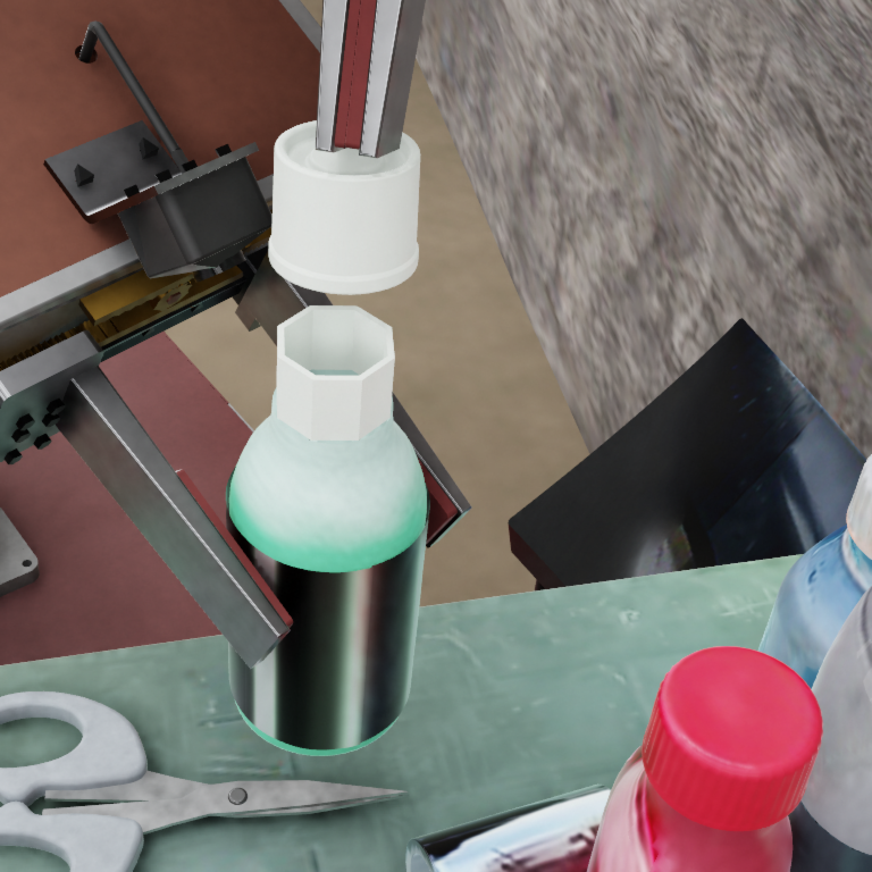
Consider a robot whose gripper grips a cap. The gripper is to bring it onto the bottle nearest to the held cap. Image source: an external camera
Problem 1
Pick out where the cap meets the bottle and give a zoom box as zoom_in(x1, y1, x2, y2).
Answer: zoom_in(140, 60, 510, 430)
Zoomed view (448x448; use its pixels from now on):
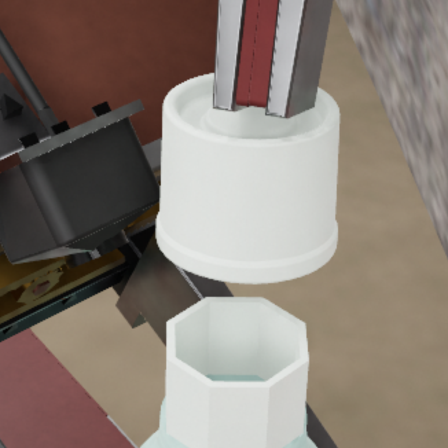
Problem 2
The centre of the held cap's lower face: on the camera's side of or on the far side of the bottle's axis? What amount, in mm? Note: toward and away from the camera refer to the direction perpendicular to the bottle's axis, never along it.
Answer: Far side, 13.2 mm
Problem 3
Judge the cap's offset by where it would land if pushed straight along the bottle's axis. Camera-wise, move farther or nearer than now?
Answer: Nearer
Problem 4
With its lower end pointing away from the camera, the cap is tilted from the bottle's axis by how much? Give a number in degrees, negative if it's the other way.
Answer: -8
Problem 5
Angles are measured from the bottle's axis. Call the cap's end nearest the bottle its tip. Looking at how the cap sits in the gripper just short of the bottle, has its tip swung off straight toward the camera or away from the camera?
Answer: Its tip has swung 8° toward the camera.
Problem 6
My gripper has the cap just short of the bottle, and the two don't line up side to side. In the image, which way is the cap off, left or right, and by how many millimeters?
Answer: Right, 0.9 mm
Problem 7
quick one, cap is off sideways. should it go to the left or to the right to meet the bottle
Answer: to the left
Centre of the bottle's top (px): (237, 340)
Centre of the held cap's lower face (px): (246, 244)
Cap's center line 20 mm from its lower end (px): (250, 138)
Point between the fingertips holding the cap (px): (265, 101)
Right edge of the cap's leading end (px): (336, 248)
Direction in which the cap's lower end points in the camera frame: [-0.07, 0.82, 0.57]
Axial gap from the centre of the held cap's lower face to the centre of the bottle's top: 10.7 mm
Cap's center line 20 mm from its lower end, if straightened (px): (250, 147)
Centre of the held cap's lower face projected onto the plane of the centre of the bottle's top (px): (244, 293)
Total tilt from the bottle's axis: 8°
